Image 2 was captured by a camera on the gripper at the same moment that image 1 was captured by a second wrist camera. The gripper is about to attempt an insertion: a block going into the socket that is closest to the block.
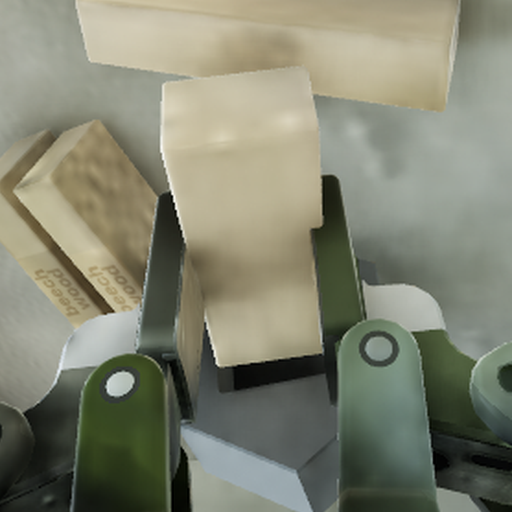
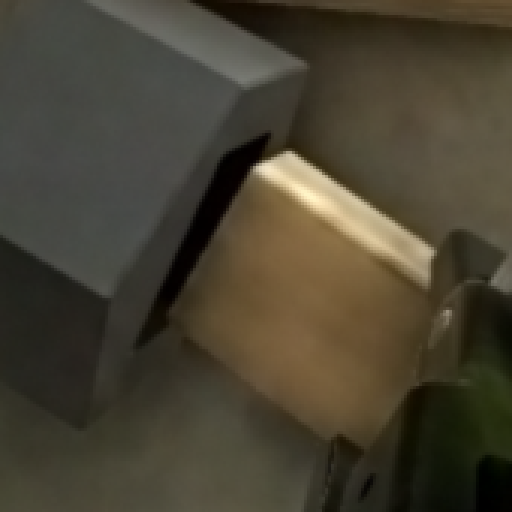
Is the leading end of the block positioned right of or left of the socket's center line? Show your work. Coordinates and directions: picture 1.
Leading end at (269, 329), socket at (280, 336)
Gap along the axis ≈ 2.2 mm
Pushed straight in, it lands at (271, 333)
Its miss has a component of 8.0 px left
Scale that way ≈ 4.38 px/mm
Offset = 8.0 / 4.38 = 1.8 mm
Answer: left

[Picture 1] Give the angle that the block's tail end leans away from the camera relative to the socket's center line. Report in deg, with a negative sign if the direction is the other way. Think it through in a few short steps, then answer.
If it were straight, the block would be seen about 29° from end-on
It's seen about 27° from end-on
Its tail end leans 29 - 27 = 2° toward the camera, so its leading end points away from the camera
Answer: -2

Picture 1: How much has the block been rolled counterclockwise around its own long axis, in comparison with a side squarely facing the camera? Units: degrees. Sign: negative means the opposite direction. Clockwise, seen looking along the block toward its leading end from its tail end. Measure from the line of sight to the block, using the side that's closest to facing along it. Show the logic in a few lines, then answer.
Across its leading end, its midline runs from (215, 336) to (323, 321)
Square to the camera, that would run from (216, 342) to (322, 316)
So it's rolled about 6° clockwise
Answer: -6

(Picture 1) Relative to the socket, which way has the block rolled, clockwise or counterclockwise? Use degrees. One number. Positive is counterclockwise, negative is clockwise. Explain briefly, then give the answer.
Across its leading end, its midline runs from (215, 336) to (323, 321)
Matched to the socket, that would run from (215, 337) to (323, 320)
So it's rolled about 1° clockwise
Answer: -1

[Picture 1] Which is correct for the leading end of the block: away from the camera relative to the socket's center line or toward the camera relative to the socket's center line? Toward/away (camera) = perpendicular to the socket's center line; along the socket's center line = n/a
away

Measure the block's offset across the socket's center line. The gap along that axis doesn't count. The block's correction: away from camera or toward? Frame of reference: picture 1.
Toward the camera.

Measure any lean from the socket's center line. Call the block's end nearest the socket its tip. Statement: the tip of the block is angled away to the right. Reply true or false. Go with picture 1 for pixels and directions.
false

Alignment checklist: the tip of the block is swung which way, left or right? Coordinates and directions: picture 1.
left
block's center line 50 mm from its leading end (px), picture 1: (244, 200)
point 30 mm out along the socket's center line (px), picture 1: (257, 266)
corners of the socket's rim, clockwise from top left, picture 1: (213, 308), (338, 284), (354, 367), (217, 394)
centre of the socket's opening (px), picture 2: (203, 239)
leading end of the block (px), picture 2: (226, 231)
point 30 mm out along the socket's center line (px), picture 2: (398, 350)
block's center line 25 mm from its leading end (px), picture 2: (380, 336)
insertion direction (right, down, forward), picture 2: [-0.87, -0.46, 0.18]
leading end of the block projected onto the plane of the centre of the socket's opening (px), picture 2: (212, 223)
